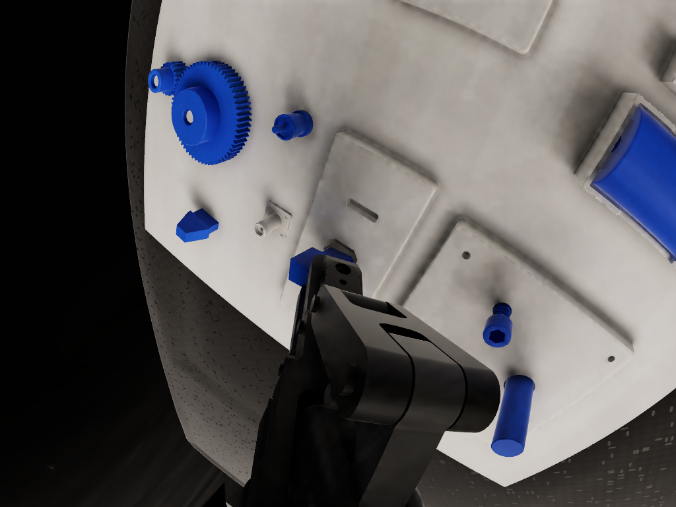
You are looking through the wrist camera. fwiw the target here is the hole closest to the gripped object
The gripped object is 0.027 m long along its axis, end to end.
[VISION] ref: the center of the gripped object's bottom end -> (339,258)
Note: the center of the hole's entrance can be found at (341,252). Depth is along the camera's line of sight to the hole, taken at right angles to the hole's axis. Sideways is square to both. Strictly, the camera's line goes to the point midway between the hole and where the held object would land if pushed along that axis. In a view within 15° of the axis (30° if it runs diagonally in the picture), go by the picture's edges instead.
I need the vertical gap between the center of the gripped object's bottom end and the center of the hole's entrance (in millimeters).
1.5

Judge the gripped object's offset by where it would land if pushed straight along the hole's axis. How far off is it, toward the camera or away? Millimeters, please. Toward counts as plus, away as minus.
-2.1 mm

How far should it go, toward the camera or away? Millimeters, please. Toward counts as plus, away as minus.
+2.1 mm

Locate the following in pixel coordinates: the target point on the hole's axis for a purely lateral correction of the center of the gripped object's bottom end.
(339,253)

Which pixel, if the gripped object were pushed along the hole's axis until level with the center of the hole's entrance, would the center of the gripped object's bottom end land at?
(341,256)

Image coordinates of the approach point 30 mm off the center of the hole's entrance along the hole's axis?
(308,281)

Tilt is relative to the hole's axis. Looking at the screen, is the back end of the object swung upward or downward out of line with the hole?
upward

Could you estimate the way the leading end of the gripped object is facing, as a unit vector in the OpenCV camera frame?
[0.55, -0.34, 0.77]

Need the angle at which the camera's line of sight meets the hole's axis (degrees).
40.1

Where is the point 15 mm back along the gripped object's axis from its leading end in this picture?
(322,269)

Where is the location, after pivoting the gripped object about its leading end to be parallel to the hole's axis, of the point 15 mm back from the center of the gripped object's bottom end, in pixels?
(324,272)

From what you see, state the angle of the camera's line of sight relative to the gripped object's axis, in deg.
40.2
